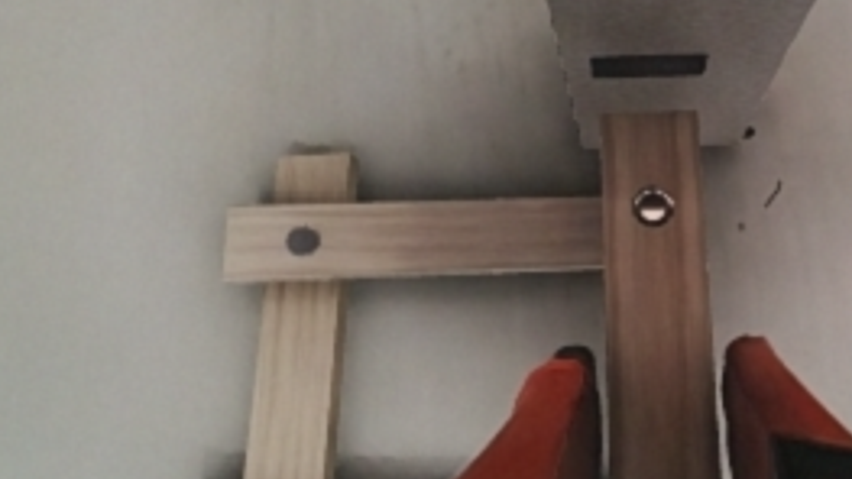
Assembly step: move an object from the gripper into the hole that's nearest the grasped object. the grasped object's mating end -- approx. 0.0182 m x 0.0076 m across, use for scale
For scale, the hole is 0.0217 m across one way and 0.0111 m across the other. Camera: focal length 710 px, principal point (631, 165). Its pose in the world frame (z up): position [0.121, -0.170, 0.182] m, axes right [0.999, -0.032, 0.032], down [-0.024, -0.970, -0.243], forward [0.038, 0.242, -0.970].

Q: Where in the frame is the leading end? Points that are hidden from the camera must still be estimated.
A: (648, 118)

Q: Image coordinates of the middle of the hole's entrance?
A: (648, 66)

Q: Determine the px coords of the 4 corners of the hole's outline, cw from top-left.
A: (589, 56), (709, 53), (703, 75), (592, 78)

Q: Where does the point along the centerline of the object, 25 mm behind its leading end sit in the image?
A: (654, 249)

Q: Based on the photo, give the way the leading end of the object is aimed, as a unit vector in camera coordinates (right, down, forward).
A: [-0.04, -0.96, 0.27]

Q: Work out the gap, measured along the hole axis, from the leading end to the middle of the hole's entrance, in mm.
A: 9.1

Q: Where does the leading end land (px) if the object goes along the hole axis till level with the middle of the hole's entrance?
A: (646, 73)

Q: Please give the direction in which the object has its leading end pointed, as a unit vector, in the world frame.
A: [-0.01, 1.00, -0.03]

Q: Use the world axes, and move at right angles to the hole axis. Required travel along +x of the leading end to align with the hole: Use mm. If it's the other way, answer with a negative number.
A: 0.3

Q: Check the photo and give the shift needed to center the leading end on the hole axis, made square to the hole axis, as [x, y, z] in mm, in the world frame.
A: [0.3, 0.0, 3.3]

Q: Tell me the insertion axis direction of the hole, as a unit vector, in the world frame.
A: [0.00, 1.00, 0.00]

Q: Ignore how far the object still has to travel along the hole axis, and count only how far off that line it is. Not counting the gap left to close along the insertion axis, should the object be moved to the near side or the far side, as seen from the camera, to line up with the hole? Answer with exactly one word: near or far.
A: near

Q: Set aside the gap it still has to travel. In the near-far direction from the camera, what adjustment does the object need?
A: Move it nearer the camera.

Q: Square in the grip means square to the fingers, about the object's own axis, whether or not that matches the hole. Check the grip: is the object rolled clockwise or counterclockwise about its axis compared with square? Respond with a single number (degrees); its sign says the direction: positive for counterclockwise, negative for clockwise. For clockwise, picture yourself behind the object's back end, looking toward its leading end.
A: -1.7

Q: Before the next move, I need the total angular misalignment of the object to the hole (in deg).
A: 1.8

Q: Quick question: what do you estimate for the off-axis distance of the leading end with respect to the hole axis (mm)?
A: 3.3
